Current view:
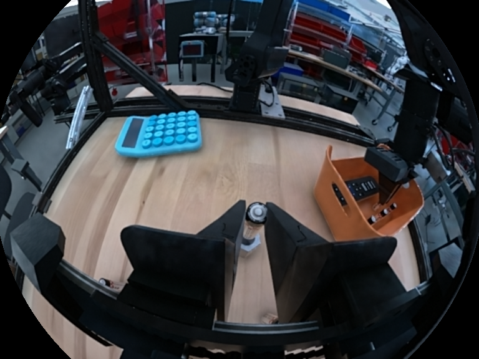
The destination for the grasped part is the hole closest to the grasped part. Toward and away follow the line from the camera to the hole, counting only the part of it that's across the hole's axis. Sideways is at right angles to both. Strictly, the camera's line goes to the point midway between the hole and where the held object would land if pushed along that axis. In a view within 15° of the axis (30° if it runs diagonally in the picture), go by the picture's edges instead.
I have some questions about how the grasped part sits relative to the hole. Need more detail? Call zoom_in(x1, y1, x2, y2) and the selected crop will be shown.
zoom_in(200, 180, 300, 280)
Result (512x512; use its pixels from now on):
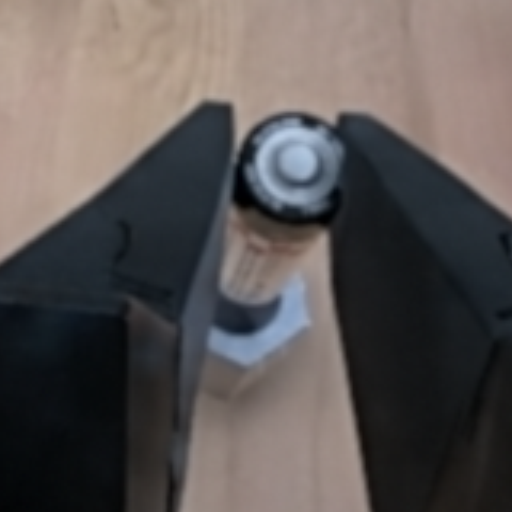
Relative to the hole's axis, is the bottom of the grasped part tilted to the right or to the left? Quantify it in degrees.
0 degrees
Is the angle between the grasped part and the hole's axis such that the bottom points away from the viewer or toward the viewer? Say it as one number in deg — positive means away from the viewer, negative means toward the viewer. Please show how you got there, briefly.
Bottom at (252, 263)
50 mm back along its center line: (298, 162)
If it were straight, that would be at (317, 119)
The difference has a component of 44.8 px toward the viewer
At about 7.34 px/mm, that's 44.8 / 7.34 = 6.1 mm
Its top leans asin(6.1 / 50) = 7° that way, so its bottom points away from the viewer
Answer: 7
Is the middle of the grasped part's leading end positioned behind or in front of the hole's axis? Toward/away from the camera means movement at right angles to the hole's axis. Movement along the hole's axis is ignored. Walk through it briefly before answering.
Bottom at (252, 263), hole at (239, 295)
Gap along the axis ≈ 24.8 mm
Pushed straight in, it lands at (231, 306)
Its miss has a component of 13.8 px toward the viewer
Scale that way ≈ 4.8 px/mm
Offset = 13.8 / 4.8 = 2.9 mm
Answer: in front
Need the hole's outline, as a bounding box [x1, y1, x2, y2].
[196, 255, 282, 336]
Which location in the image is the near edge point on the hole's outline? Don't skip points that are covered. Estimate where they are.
(221, 332)
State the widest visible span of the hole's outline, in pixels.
87
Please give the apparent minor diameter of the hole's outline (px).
80
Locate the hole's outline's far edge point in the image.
(256, 259)
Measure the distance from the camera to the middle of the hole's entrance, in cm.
17.3 cm
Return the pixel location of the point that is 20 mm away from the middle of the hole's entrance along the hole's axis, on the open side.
(256, 260)
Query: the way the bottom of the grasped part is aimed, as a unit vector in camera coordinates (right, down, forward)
[-0.05, 0.52, 0.85]
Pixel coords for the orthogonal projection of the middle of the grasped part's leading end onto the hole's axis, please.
(260, 250)
